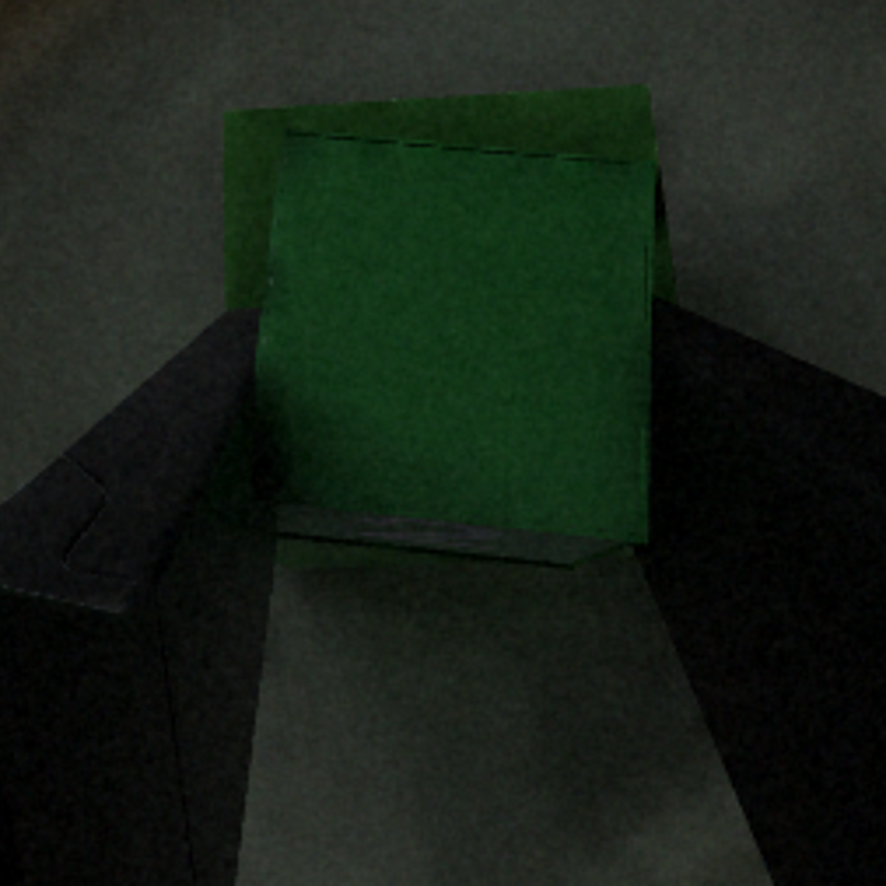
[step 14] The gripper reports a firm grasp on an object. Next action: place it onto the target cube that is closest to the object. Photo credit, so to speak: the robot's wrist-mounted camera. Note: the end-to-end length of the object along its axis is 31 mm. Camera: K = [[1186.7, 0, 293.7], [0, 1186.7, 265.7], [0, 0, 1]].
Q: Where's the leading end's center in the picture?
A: x=427, y=401
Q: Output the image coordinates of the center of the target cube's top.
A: x=447, y=298
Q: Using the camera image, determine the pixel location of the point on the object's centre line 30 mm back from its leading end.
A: x=455, y=325
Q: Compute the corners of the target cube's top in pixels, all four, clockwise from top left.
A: x=223, y=108, x=650, y=80, x=708, y=519, x=224, y=535
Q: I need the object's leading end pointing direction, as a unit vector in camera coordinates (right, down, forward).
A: [0.03, 0.31, 0.95]
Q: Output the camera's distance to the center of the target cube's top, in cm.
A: 13.1 cm
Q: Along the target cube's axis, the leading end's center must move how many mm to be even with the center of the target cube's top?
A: 3.6 mm
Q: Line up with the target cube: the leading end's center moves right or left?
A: right
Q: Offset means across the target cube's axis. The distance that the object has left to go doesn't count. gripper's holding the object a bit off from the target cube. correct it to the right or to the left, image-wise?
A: to the right
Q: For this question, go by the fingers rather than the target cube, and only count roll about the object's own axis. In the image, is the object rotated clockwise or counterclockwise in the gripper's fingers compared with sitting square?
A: clockwise
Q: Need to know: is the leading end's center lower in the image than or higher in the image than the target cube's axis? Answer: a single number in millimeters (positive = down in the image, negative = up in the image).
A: +12.2
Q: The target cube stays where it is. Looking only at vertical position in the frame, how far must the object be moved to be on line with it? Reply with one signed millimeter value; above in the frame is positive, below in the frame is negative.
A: +12.2 mm
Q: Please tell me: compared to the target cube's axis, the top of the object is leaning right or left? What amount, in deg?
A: right, 4.0 degrees
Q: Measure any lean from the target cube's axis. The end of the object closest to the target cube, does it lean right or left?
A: It leans left.
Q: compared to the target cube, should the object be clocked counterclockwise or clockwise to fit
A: counterclockwise
